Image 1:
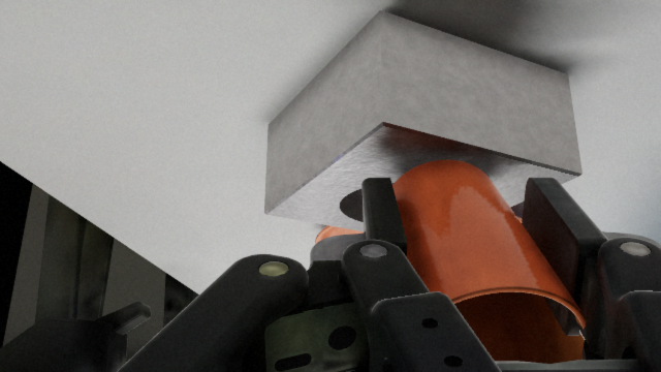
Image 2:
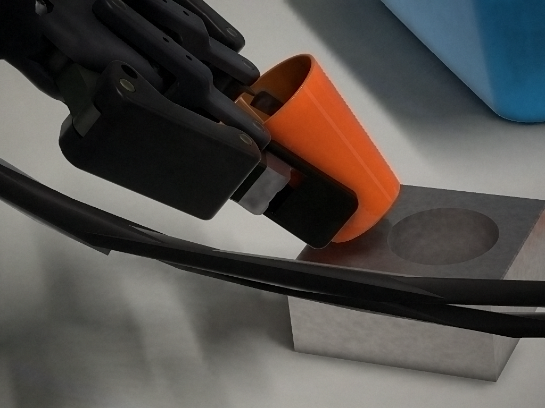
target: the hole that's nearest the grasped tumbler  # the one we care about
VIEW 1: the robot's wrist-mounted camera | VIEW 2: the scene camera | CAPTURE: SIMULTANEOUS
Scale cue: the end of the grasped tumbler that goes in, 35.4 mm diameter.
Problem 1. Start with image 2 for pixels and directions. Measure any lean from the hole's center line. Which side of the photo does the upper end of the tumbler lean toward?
The left.
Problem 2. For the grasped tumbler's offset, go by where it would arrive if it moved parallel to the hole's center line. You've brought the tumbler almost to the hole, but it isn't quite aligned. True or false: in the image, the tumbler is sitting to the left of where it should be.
True
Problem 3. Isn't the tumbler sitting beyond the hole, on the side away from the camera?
Yes
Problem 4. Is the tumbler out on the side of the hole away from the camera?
Yes
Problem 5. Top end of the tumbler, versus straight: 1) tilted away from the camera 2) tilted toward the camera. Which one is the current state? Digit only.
1
